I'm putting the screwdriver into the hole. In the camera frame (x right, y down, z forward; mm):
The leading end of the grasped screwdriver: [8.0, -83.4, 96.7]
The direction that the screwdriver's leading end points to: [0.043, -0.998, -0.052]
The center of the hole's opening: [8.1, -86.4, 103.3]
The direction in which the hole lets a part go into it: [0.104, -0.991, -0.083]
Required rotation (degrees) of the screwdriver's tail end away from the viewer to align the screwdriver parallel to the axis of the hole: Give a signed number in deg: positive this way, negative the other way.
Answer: +2
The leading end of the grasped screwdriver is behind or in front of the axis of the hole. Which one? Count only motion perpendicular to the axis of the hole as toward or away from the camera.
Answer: in front
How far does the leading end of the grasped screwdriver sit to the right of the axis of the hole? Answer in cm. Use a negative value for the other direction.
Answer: +0.01
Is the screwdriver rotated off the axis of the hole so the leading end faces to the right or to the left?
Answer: left
